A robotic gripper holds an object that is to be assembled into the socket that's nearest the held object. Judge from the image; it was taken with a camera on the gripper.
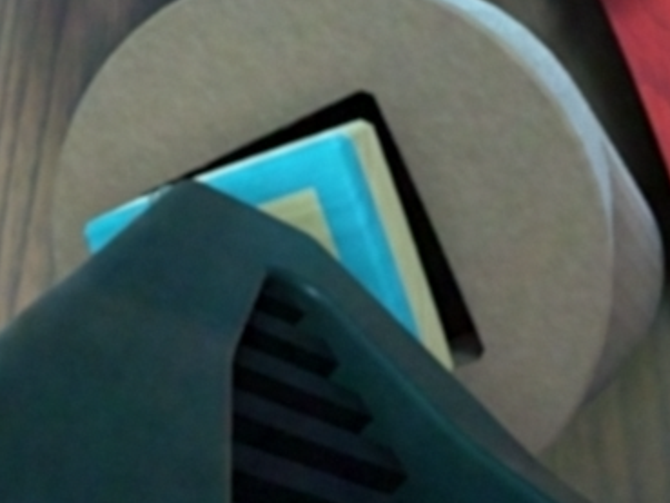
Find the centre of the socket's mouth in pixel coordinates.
(304, 273)
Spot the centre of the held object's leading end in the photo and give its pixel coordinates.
(294, 281)
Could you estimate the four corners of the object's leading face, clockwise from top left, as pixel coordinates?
(139, 197), (371, 115), (457, 370), (227, 421)
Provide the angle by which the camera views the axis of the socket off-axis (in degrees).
24.8°
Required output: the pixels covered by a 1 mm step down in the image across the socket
7.7
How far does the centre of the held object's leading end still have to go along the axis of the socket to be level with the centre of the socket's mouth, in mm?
4 mm
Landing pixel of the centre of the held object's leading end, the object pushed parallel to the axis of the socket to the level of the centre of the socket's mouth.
(303, 273)
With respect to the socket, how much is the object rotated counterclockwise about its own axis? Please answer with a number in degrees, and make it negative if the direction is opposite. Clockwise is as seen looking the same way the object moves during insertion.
-5.5
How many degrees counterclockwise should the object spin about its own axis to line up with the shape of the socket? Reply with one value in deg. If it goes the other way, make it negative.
5.5
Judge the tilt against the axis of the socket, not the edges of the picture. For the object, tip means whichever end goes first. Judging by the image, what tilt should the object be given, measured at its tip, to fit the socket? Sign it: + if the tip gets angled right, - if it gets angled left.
1.9°
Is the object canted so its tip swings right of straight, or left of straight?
Left
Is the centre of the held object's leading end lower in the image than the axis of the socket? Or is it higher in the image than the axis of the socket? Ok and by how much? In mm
0 mm
